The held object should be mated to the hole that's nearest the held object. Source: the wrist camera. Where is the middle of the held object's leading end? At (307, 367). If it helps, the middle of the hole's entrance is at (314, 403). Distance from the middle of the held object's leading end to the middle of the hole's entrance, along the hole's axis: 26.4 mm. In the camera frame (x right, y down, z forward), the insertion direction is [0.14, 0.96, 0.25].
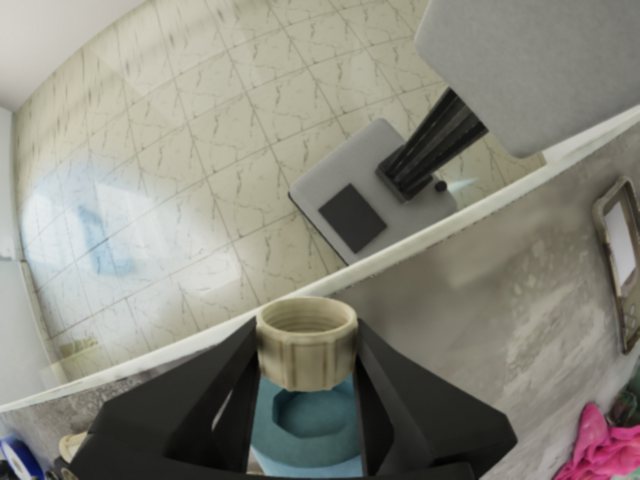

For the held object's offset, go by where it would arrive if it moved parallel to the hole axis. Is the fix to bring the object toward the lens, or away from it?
Away from the lens, 4 mm.
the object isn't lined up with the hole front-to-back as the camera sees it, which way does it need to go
back, away from the camera
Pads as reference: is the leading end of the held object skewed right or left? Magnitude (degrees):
right, 1.4 degrees
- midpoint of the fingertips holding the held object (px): (307, 329)
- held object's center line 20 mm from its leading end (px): (306, 324)
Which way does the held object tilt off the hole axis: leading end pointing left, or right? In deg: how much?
left, 9.0 degrees
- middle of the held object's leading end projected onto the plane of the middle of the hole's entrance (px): (316, 409)
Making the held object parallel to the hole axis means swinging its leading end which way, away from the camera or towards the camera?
away
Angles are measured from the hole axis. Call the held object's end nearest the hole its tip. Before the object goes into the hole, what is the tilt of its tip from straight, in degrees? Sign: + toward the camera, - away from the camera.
+4.5°
